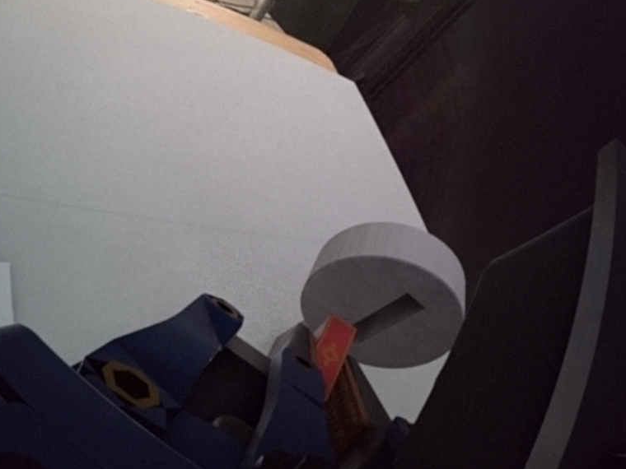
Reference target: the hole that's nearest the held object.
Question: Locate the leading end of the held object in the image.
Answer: [315, 350]
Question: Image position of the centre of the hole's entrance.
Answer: [379, 321]
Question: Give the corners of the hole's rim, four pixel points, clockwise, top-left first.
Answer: [339, 331], [407, 292], [425, 308], [356, 344]
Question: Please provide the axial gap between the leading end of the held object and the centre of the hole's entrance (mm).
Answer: 34.1
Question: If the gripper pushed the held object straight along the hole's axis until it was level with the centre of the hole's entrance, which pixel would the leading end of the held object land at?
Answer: [338, 289]
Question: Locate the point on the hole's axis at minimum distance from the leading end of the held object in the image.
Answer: [363, 383]
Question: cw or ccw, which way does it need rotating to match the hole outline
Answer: cw
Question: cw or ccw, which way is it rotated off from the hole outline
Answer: ccw
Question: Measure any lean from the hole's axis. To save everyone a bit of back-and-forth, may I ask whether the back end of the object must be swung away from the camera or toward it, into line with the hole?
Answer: Away
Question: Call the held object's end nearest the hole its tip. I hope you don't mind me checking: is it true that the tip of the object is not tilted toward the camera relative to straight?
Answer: Yes
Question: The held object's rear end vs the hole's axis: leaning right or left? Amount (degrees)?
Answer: 4° left
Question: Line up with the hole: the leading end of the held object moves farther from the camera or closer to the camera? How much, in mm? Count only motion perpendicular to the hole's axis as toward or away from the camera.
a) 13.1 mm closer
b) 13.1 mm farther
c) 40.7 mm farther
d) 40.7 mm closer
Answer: b
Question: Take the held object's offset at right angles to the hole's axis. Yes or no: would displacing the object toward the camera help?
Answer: No
